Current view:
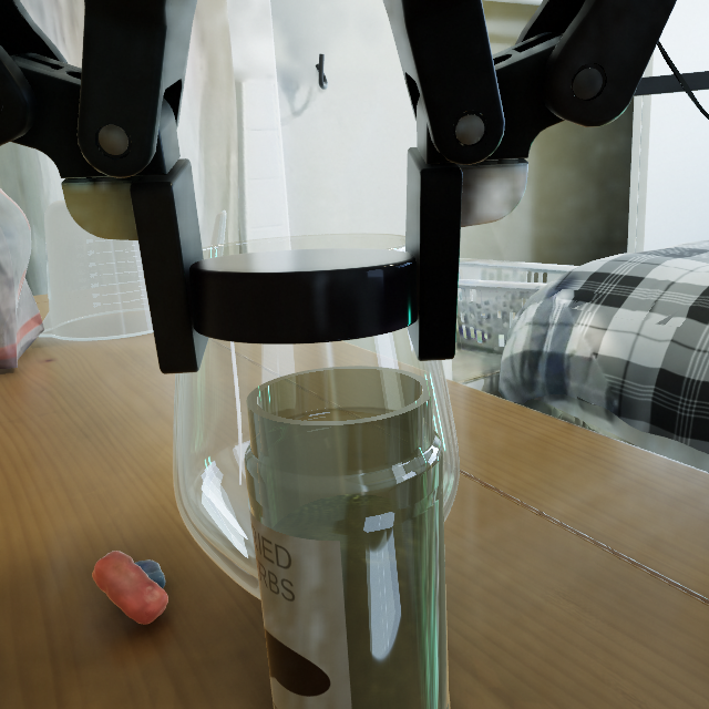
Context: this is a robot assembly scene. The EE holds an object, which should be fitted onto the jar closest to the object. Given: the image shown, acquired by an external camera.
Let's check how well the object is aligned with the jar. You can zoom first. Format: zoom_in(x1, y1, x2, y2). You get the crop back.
zoom_in(80, 170, 450, 540)
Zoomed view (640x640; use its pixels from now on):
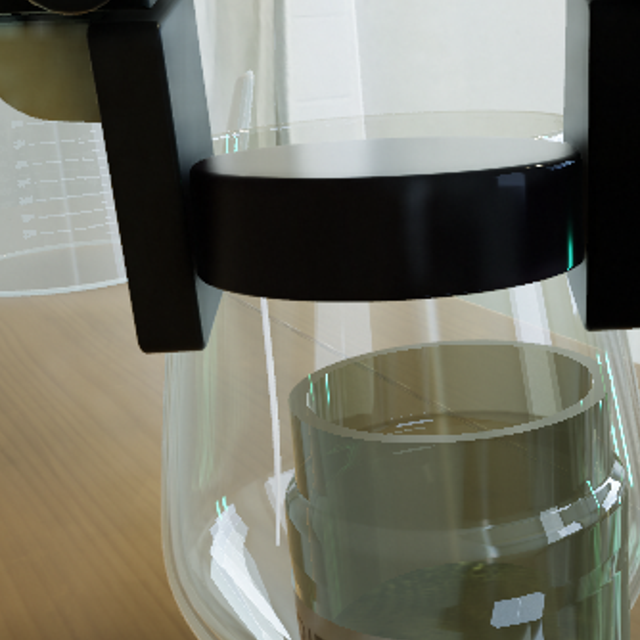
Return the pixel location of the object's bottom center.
(393,259)
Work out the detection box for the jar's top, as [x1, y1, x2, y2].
[290, 339, 611, 442]
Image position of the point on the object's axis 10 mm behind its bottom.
(389,172)
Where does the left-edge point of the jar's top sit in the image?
(287,396)
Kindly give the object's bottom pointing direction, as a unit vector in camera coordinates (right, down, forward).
[0.03, 0.97, 0.24]
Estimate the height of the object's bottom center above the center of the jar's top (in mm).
16 mm
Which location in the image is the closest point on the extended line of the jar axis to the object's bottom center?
(441,253)
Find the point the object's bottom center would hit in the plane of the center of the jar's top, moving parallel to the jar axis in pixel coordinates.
(404,393)
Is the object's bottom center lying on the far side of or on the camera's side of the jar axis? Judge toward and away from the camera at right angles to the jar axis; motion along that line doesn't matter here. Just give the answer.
Camera's side
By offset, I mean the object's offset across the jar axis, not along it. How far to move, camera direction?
2 mm away from the camera.
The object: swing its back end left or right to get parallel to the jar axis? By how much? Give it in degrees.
Left, 1°
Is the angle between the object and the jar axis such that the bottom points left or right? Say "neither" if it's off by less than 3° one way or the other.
neither
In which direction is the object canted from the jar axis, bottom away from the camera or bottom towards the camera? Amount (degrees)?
Towards, 1°
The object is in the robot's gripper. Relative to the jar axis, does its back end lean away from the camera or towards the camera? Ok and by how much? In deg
Away, 1°
